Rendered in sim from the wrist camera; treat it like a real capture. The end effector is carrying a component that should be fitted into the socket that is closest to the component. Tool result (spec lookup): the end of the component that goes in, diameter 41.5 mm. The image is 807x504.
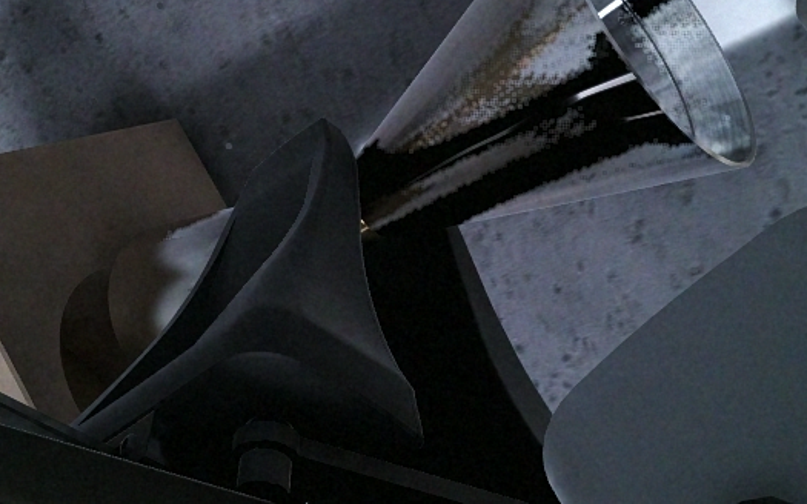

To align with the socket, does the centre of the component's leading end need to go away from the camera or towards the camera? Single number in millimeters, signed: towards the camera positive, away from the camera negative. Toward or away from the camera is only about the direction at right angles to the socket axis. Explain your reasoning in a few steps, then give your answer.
Leading end at (192, 314), socket at (148, 364)
Gap along the axis ≈ 5.2 mm
Pushed straight in, it lands at (176, 324)
Its miss has a component of 43.6 px away from the camera
Scale that way ≈ 3.24 px/mm
Offset = 43.6 / 3.24 = 13.5 mm
Final answer: +13.5
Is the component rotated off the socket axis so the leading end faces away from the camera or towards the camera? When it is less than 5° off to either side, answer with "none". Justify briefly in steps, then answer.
Leading end at (192, 314)
50 mm back along its center line: (354, 212)
If it were straight, that would be at (374, 203)
The difference has a component of 18.6 px towards the camera
At about 2.37 px/mm, that's 18.6 / 2.37 = 7.8 mm
Its rear end leans asin(7.8 / 50) = 9° that way, so its leading end points away from the camera
Final answer: Away
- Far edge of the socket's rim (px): (206, 328)
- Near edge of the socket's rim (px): (77, 408)
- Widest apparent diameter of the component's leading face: 196 px
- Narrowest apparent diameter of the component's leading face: 147 px
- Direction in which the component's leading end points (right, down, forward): [-0.66, 0.48, 0.57]
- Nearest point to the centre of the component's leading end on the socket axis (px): (166, 353)
